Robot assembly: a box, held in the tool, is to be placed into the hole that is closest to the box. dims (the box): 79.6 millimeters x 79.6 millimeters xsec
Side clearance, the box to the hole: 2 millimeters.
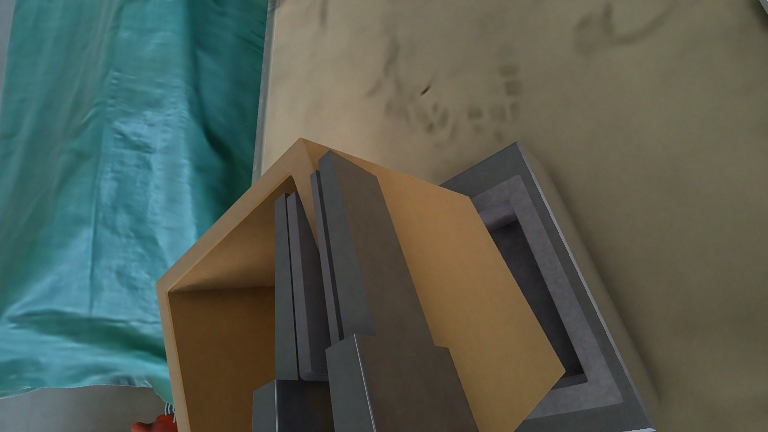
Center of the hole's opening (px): [463, 310]
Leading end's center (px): [437, 314]
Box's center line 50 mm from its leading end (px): [370, 329]
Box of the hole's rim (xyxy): [379, 198, 588, 417]
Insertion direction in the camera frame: [0.61, 0.18, 0.77]
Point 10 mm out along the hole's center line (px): [453, 310]
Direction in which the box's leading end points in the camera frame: [0.59, 0.10, 0.80]
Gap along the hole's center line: 18.3 mm
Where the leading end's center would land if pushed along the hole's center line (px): [455, 313]
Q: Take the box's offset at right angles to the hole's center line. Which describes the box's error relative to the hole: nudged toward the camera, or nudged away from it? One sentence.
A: It's nudged away from the camera.
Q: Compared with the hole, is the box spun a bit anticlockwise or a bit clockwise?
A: anticlockwise
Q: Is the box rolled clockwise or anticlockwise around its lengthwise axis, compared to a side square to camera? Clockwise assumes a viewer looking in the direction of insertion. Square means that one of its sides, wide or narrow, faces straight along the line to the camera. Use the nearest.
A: Anticlockwise
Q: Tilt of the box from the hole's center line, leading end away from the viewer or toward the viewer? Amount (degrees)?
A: Away, 1°
